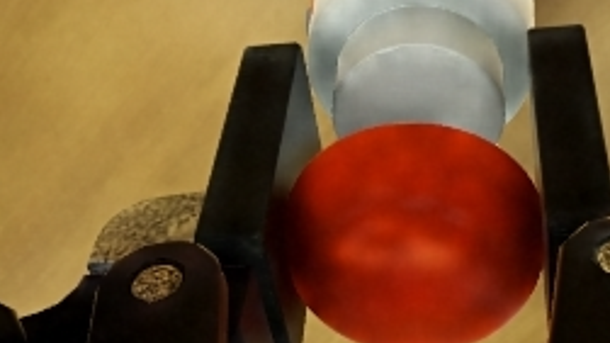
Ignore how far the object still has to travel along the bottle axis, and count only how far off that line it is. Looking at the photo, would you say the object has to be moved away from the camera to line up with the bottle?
No

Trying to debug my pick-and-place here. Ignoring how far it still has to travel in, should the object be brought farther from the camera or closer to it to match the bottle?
Closer
